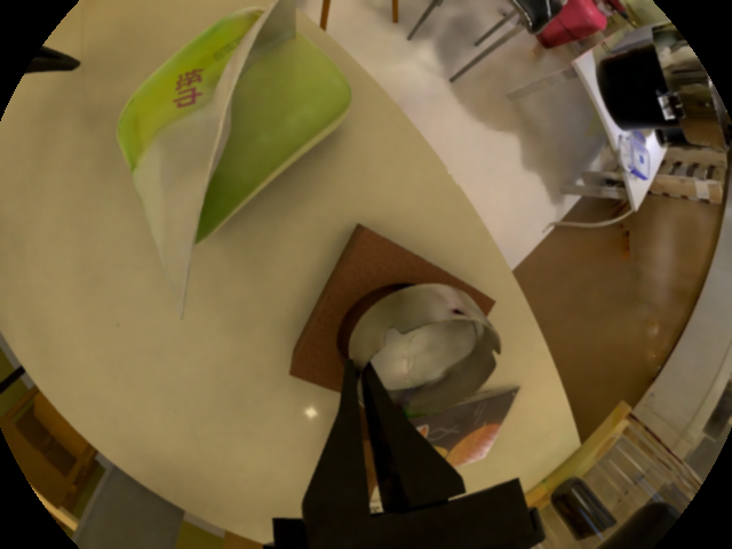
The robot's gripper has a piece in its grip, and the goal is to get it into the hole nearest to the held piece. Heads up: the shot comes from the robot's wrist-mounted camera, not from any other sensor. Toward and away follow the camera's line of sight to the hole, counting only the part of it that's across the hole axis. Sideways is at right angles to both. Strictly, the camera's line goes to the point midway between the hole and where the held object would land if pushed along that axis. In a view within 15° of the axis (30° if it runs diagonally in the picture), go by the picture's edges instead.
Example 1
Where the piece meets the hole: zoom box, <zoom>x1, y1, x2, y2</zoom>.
<zoom>290, 210, 550, 470</zoom>
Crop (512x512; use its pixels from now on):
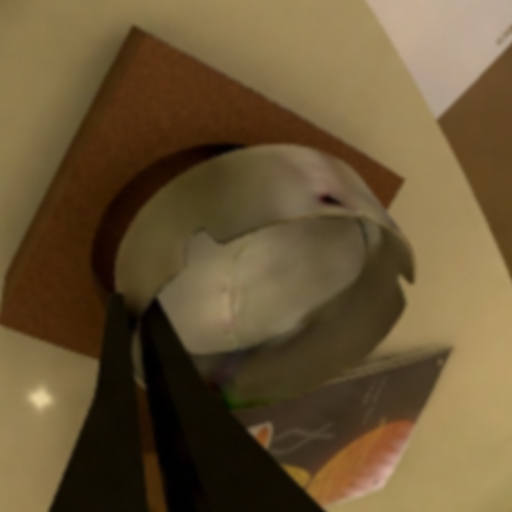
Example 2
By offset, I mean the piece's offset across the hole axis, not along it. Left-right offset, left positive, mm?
-10.7 mm
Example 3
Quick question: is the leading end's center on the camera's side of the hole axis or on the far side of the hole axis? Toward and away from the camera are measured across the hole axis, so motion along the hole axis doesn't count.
Camera's side
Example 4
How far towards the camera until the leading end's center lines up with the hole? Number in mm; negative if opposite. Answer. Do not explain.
-7.5
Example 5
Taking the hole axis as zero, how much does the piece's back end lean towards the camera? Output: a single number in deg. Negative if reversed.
-12
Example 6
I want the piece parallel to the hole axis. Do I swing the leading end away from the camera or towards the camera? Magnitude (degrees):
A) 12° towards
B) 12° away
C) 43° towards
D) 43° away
B
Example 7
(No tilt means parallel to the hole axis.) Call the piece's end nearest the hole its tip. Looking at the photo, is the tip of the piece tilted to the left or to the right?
To the right.
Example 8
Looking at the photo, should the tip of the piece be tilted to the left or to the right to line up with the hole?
To the left.
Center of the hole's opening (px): (211,257)
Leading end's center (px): (248,255)
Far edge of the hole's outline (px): (256,332)
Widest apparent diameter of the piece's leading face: 264 px
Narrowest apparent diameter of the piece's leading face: 180 px
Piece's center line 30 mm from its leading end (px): (280,331)
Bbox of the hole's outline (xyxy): [91, 143, 319, 350]
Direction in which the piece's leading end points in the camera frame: [-0.15, -0.49, 0.86]
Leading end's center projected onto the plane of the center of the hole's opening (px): (229,225)
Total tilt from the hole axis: 14°
